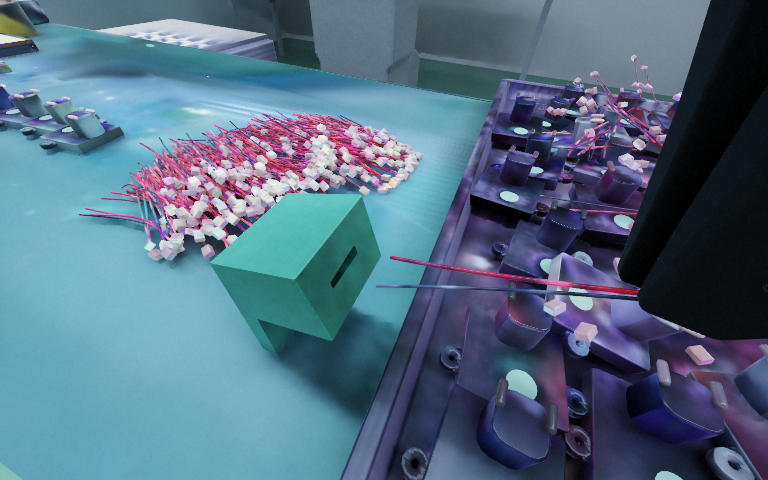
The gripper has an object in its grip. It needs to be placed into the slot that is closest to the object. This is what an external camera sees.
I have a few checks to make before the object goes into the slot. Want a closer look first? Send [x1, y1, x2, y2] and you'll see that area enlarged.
[280, 120, 570, 410]
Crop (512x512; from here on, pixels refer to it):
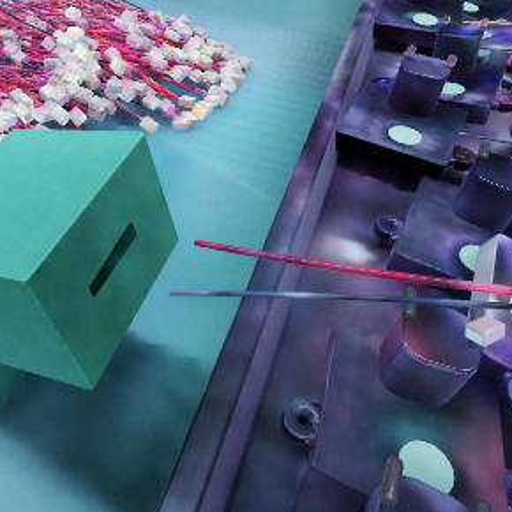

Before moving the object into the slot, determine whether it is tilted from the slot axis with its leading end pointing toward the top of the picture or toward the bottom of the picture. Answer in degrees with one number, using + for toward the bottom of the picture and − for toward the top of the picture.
2

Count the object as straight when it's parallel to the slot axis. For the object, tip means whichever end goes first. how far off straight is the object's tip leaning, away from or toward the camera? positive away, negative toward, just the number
+2°

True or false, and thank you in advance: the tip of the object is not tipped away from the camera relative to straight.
False

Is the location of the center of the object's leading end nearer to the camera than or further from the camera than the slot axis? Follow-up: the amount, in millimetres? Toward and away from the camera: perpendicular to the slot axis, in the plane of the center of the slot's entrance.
Further, 6.9 mm
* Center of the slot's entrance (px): (113, 258)
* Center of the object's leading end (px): (182, 266)
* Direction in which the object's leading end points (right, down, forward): [-0.88, -0.04, 0.47]
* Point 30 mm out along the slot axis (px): (298, 286)
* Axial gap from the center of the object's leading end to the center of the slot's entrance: 9.1 mm
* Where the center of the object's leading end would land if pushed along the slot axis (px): (135, 259)
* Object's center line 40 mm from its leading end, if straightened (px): (455, 307)
